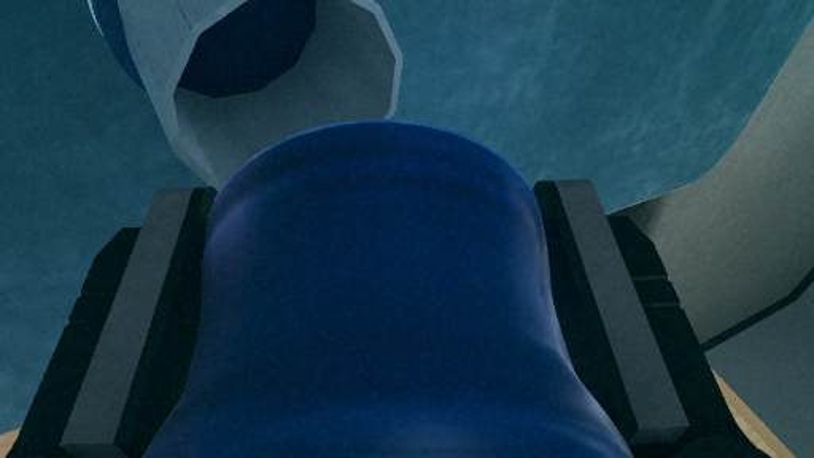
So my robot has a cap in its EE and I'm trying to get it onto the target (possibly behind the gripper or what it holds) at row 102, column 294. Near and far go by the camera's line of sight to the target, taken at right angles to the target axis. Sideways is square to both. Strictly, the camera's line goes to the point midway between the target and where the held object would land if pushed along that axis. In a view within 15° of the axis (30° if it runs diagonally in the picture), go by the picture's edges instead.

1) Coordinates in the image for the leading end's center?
[377, 252]

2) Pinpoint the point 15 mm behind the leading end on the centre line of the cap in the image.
[381, 343]

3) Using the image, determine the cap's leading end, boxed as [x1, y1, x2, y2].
[206, 119, 540, 338]

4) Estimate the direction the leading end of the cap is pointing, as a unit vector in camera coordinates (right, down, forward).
[-0.06, -0.74, 0.67]

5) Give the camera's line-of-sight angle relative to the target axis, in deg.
37.5

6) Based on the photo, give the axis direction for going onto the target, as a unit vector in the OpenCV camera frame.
[-0.49, -0.64, 0.59]

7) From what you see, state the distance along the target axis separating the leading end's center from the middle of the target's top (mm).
28.9

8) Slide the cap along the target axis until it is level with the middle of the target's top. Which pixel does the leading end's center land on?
[301, 141]

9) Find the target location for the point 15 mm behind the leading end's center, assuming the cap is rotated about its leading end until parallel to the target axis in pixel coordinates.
[431, 330]

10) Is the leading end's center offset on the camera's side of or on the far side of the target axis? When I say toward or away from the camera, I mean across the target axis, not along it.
far side

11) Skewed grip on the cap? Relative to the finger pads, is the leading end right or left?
left

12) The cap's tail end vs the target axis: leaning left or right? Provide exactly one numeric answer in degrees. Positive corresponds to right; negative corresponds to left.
-23.9

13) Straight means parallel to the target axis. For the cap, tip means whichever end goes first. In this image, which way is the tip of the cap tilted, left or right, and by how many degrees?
Right, 23.9 degrees
